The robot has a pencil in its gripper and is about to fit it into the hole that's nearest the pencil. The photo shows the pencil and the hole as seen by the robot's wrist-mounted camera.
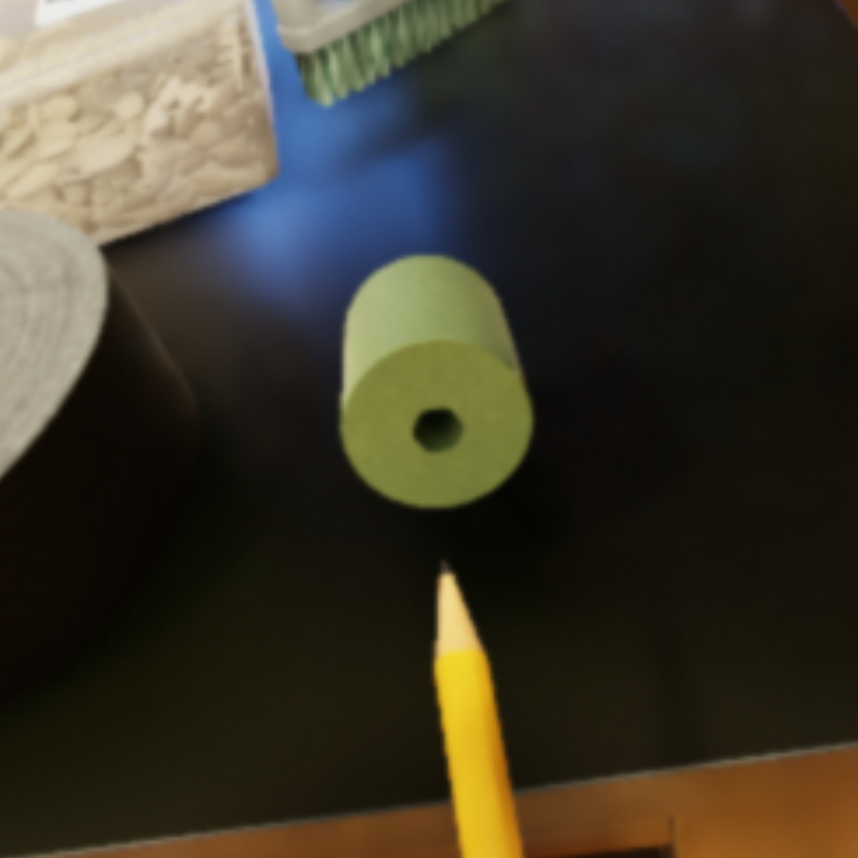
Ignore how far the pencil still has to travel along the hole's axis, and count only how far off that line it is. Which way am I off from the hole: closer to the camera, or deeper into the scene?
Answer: Deeper into the scene.
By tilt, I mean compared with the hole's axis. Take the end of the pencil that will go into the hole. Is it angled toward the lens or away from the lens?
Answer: Toward the lens
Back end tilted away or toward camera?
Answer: away
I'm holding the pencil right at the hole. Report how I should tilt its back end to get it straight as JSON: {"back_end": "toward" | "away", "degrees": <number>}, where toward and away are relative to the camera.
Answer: {"back_end": "toward", "degrees": 20}
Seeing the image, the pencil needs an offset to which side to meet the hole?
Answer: The right
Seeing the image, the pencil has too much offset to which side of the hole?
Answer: The left
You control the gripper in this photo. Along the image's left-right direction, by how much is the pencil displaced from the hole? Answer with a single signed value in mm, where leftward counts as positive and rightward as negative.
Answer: +1.7 mm
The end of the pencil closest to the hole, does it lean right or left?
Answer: It leans left.
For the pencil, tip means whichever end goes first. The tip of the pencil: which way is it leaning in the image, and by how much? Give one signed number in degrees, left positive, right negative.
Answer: 2°
